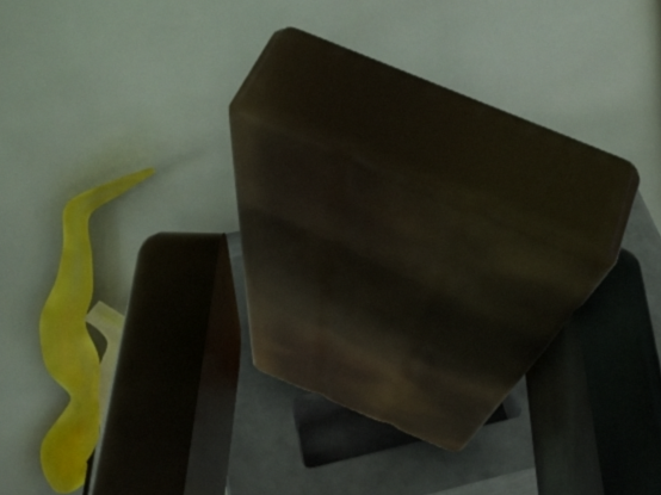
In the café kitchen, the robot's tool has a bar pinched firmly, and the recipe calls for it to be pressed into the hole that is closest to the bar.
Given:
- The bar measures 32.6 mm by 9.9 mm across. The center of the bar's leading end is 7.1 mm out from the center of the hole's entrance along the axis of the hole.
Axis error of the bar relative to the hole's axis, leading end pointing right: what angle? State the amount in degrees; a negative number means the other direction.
-6

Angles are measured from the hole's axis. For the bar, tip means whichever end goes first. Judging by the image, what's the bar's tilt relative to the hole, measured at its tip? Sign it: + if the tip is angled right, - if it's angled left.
-6°

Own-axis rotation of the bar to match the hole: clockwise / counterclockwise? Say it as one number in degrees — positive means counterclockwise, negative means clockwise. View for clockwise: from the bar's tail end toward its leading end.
35

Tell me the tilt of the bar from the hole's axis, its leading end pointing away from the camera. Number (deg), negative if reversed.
5

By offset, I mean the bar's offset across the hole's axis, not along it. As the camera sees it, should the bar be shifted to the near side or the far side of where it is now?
the near side

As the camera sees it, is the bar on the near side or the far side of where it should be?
the far side

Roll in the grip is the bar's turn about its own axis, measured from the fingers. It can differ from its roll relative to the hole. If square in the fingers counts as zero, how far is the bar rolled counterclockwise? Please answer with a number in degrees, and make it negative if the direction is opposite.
-21

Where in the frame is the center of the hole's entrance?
(406, 406)

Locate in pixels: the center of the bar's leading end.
(367, 381)

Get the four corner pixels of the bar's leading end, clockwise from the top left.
(280, 309), (481, 393), (459, 457), (250, 368)

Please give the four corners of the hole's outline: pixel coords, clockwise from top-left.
(290, 398), (501, 348), (524, 415), (303, 470)

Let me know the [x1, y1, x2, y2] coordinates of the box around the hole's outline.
[290, 348, 524, 470]
